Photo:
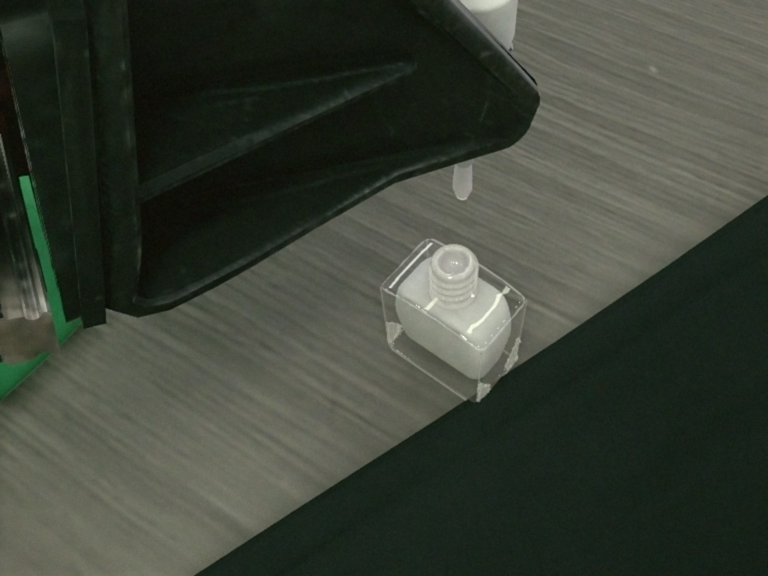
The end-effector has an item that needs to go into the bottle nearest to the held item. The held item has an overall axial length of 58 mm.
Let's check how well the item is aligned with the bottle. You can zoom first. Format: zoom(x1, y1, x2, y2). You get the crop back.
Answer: zoom(360, 160, 520, 320)
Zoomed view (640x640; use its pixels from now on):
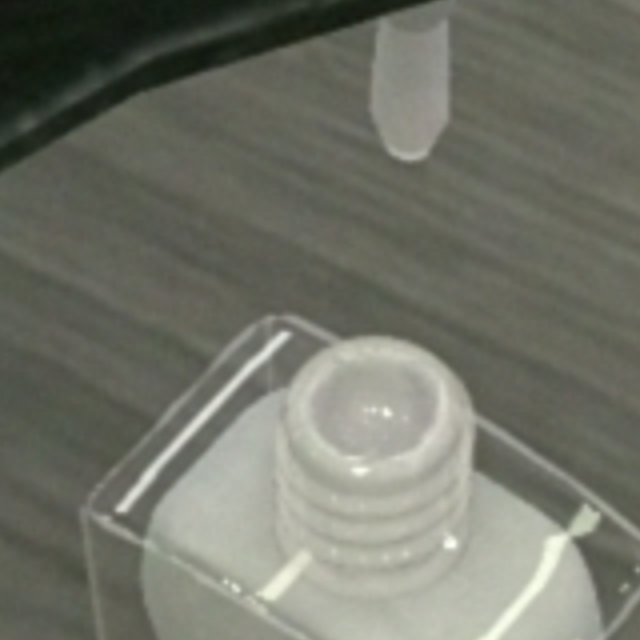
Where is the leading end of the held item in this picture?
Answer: (407, 146)
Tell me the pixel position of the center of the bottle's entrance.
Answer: (374, 403)
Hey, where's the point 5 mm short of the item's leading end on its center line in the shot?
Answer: (410, 87)
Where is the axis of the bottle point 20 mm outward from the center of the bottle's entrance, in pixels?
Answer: (378, 188)
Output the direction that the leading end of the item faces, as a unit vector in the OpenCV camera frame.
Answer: [0.04, 0.55, 0.84]
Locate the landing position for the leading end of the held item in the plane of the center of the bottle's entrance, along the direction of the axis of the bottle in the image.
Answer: (401, 343)
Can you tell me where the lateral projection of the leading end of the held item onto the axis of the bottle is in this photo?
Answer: (378, 208)
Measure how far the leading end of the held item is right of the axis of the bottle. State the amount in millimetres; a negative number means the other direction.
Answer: 2
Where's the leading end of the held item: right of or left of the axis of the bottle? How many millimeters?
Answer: 2 mm right
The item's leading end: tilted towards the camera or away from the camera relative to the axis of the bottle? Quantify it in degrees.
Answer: 1° away
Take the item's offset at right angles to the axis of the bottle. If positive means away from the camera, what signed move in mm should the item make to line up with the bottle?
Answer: -4 mm
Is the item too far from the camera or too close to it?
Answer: Too far from the camera, by 4 mm.
